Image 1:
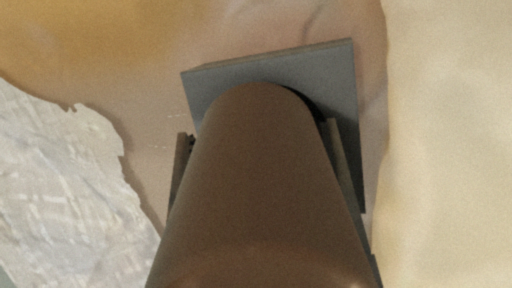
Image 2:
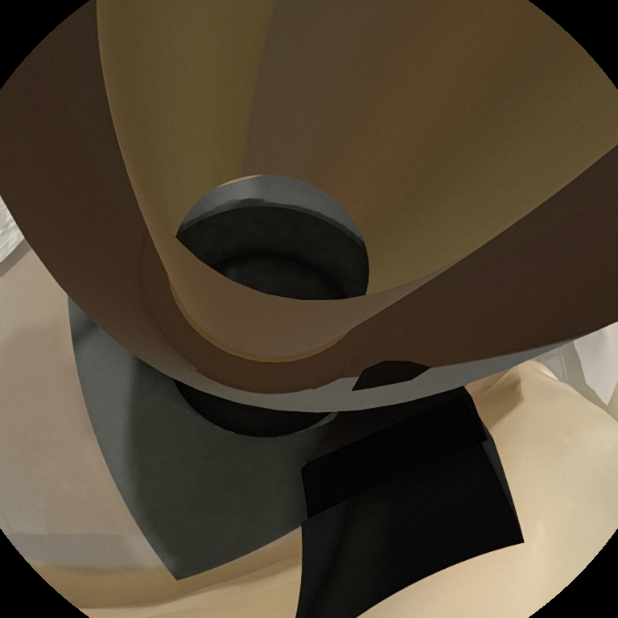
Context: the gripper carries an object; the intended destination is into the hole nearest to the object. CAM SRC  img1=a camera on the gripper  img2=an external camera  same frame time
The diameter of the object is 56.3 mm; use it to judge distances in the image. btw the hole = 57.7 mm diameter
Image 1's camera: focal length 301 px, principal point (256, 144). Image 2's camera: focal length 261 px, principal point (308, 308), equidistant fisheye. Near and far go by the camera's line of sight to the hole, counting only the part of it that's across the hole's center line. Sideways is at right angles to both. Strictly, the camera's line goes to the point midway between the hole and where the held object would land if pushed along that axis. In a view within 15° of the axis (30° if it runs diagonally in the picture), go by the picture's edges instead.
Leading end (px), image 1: (258, 138)
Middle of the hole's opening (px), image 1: (271, 140)
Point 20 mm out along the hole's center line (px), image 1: (262, 156)
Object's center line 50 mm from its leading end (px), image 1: (258, 194)
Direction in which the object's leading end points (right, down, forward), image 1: [0.00, -0.40, 0.92]
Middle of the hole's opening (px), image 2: (266, 294)
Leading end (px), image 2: (274, 251)
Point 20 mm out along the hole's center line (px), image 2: (271, 225)
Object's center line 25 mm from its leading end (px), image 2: (305, 165)
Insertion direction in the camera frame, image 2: [-0.17, 0.47, 0.87]
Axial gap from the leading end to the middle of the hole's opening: 7 mm
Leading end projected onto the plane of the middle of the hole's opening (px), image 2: (272, 271)
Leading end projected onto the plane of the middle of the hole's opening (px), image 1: (261, 133)
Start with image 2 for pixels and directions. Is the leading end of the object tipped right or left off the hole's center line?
Left
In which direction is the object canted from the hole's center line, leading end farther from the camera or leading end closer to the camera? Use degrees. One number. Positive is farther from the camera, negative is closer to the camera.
14
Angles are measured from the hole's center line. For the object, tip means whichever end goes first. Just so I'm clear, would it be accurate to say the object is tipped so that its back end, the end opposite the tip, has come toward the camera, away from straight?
Yes
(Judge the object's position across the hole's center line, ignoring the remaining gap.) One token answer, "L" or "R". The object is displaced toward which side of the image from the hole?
R
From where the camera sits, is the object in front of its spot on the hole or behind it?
behind
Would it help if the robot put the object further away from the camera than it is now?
No
